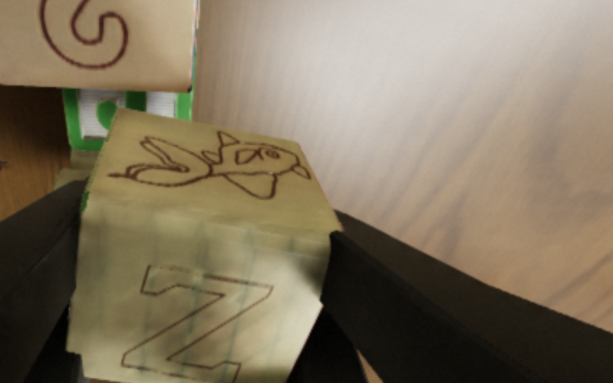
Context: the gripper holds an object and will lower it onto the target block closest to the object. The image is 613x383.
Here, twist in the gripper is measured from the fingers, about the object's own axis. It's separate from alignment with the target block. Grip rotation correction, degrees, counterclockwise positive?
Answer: +9°

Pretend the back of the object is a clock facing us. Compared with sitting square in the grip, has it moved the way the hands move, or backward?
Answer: It has moved the way the hands move, 9°.

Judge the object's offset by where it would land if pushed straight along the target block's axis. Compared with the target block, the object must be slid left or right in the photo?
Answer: Left

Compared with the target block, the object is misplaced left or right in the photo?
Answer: Right

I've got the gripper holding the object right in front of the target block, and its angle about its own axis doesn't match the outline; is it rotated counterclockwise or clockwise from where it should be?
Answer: It's rotated 9° clockwise from where it should be.

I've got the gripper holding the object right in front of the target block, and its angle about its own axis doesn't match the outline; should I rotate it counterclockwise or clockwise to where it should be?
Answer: Rotate it 9° counterclockwise.

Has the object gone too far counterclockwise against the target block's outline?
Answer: No

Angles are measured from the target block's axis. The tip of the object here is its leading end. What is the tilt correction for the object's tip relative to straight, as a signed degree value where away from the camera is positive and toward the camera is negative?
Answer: -10°

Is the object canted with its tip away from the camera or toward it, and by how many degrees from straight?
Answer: Tip away from the camera, 10°
